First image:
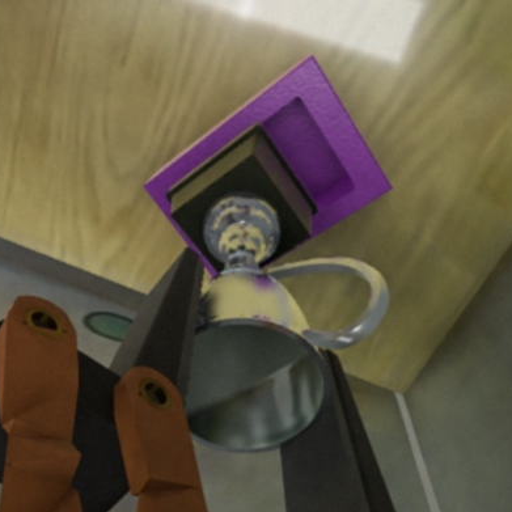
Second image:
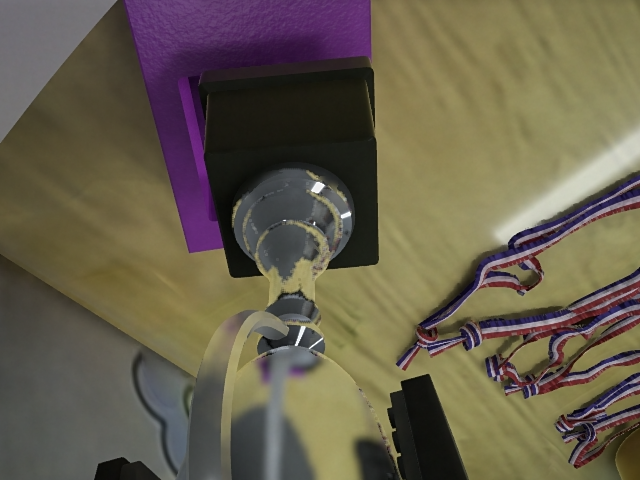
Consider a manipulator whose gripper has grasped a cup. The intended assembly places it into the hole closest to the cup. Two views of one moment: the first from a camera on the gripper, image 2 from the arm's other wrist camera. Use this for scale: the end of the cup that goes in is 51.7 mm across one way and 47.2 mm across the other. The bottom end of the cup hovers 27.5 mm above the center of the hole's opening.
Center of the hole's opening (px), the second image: [269, 146]
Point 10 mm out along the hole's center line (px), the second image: [272, 160]
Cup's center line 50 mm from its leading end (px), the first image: [239, 241]
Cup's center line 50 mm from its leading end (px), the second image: [299, 252]
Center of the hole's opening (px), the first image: [277, 177]

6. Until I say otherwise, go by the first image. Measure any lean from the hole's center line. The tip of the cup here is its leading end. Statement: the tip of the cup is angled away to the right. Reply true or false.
false

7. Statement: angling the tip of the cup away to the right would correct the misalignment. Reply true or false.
true
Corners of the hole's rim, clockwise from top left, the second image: [176, 78], [340, 57], [347, 202], [209, 222]
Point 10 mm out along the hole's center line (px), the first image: [277, 182]
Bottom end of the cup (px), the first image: [241, 197]
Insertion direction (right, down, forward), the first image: [0.16, -0.46, 0.88]
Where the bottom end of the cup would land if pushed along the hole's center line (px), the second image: [284, 104]
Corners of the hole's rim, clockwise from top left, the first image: [201, 167], [298, 94], [357, 187], [259, 249]

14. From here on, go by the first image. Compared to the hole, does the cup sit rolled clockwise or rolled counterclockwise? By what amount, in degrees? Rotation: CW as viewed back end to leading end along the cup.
0°

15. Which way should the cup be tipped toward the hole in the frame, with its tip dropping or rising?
dropping
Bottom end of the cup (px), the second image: [294, 145]

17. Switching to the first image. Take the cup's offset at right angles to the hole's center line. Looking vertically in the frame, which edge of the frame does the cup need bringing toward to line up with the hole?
The top edge

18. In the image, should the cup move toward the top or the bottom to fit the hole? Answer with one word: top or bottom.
top
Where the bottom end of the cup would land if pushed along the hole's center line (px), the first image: [245, 183]
